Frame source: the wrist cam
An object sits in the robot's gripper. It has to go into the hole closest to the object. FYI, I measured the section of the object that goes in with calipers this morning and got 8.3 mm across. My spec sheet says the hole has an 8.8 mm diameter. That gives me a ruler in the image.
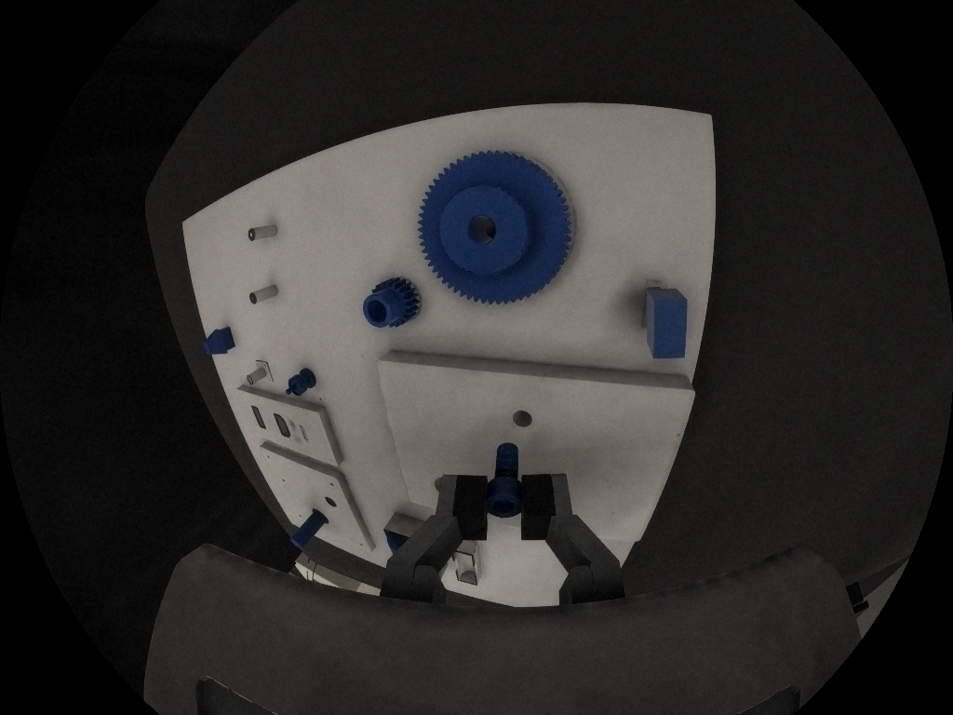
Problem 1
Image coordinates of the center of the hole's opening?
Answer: (522, 419)
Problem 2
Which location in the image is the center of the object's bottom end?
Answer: (507, 449)
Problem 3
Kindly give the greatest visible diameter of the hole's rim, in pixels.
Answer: 19 px
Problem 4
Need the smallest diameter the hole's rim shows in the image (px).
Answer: 16 px
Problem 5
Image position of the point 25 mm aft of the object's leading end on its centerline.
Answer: (504, 498)
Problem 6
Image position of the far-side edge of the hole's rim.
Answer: (519, 426)
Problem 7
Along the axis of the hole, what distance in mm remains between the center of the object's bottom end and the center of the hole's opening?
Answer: 25.8 mm
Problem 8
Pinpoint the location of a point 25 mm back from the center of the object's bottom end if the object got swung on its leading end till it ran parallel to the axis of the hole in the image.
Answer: (488, 496)
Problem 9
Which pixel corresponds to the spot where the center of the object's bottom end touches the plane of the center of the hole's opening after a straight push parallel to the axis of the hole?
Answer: (521, 413)
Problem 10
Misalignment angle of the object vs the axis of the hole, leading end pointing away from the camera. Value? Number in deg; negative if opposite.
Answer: 3
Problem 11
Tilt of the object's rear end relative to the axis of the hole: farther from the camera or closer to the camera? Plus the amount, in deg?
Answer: Closer, 3°
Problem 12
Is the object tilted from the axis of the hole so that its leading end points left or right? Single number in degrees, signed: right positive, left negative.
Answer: -11
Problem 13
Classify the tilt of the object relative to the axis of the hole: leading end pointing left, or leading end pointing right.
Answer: Left
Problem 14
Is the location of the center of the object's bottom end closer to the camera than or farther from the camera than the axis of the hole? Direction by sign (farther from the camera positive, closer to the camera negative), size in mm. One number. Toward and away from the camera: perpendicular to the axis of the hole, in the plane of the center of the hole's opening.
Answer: -2.9
